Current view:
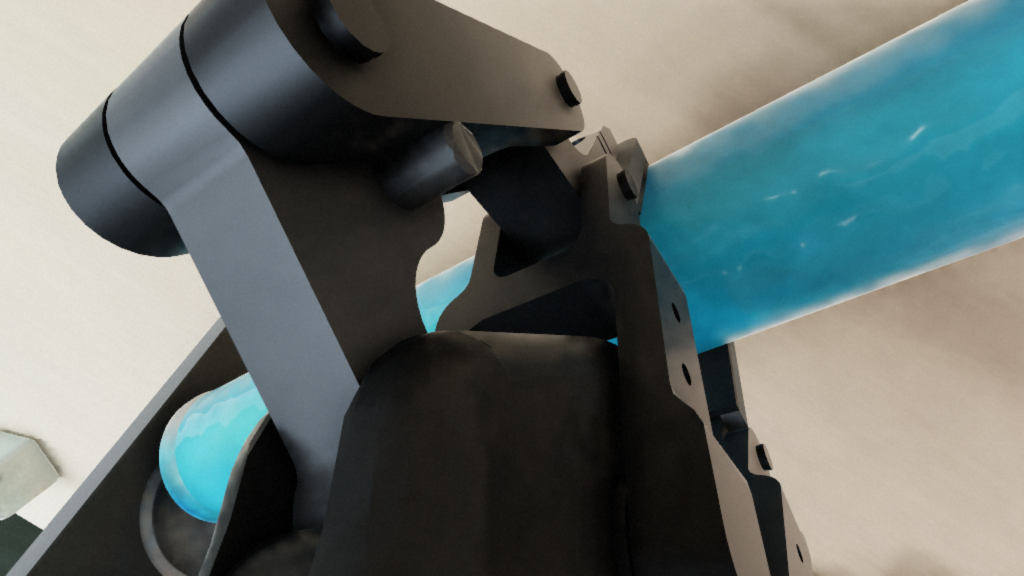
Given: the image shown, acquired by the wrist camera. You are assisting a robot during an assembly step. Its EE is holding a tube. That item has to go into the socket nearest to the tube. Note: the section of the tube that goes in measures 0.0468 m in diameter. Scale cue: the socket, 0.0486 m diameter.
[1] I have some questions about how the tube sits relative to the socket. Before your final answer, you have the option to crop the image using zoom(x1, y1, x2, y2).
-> zoom(0, 176, 400, 576)
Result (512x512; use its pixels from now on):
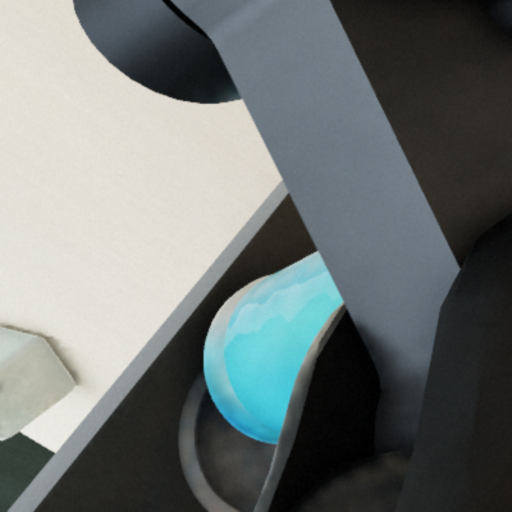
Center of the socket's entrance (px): (291, 420)
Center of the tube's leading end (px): (286, 358)
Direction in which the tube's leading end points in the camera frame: [-0.83, 0.40, 0.39]
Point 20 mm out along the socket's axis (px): (330, 406)
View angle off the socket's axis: 28 degrees
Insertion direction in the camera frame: [-0.78, 0.38, 0.50]
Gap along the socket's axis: 4.4 mm
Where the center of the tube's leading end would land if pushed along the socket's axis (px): (278, 361)

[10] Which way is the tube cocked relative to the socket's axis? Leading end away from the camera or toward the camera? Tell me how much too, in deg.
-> Toward, 7 degrees
